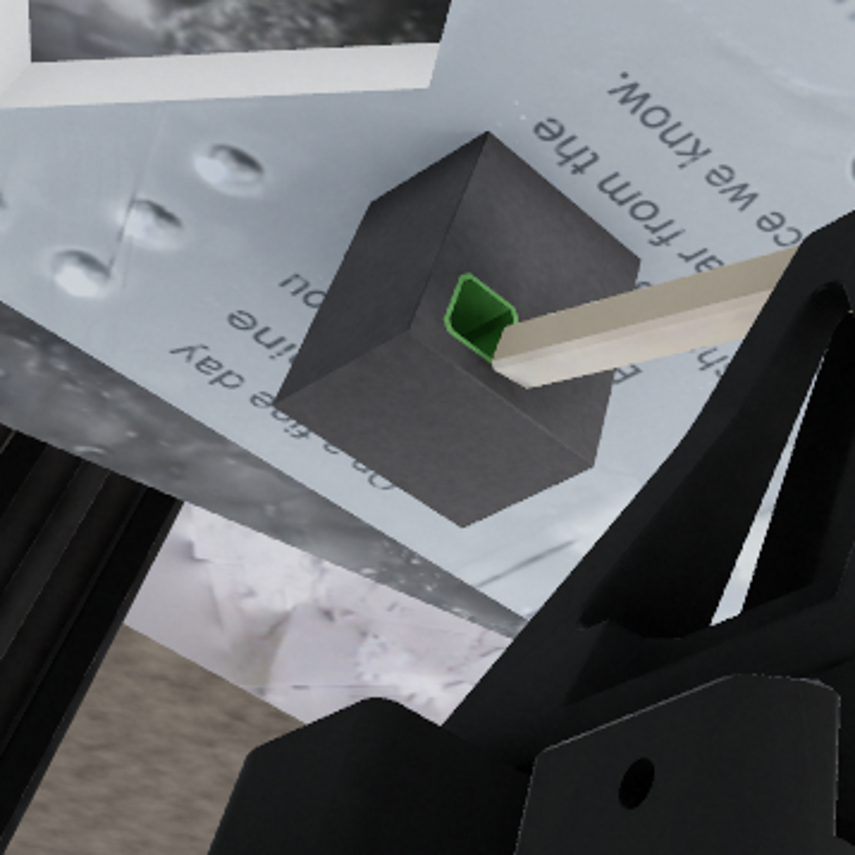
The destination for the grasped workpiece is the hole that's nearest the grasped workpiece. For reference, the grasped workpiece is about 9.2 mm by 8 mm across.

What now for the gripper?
Tilt the grasped workpiece's rear end 8.2° up in the image and 11.6° farther from the camera, pivoting on its leading end. Turn it 5.7° clockwise, as seen from its rear end. Shift the grasped workpiece 8.4 mm up in the image. Then guide it straight in.
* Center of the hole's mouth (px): (482, 319)
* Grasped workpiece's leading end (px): (519, 356)
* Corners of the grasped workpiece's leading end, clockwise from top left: (506, 322), (547, 346), (531, 391), (489, 367)
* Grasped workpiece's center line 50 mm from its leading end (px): (732, 301)
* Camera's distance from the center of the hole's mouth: 23.5 cm
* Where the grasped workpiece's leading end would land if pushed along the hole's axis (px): (501, 365)
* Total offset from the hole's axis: 8.4 mm
